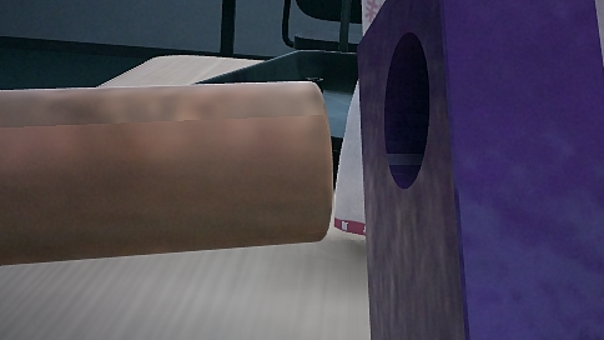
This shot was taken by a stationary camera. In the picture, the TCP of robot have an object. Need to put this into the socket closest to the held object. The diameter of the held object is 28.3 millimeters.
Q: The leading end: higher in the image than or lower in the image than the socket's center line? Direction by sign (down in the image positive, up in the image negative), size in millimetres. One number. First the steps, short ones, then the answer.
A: Leading end at (319, 161), socket at (405, 110)
Gap along the axis ≈ 17.8 mm
Pushed straight in, it lands at (415, 163)
Its miss has a component of 51.8 px down in the image
Scale that way ≈ 5.36 px/mm
Offset = 51.8 / 5.36 = 9.7 mm
Answer: 9.7

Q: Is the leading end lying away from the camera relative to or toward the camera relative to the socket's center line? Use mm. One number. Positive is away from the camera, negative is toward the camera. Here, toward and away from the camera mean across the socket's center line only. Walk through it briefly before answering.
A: Leading end at (319, 161), socket at (405, 110)
Gap along the axis ≈ 17.8 mm
Pushed straight in, it lands at (415, 163)
Its miss has a component of 11.7 px toward the camera
Scale that way ≈ 1.57 px/mm
Offset = 11.7 / 1.57 = 7.5 mm
Answer: -7.5

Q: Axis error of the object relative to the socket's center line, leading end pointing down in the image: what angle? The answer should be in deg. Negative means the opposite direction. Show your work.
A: Leading end at (319, 161)
50 mm back along its center line: (16, 176)
If it were straight, that would be at (15, 154)
The difference has a component of 22.5 px down in the image
At about 6.16 px/mm, that's 22.5 / 6.16 = 3.7 mm
Its rear end leans asin(3.7 / 50) = 4° that way, so its leading end points up in the image
Answer: -4

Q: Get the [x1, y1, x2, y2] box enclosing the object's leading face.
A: [306, 81, 334, 241]

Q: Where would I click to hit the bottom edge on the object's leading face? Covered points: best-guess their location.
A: (323, 240)

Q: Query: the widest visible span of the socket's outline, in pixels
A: 156

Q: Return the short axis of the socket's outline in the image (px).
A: 45

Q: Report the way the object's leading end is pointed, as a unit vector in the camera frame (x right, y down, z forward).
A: [0.97, -0.05, 0.25]

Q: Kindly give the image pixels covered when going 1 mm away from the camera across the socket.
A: 1.5

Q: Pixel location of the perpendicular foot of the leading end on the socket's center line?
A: (313, 107)
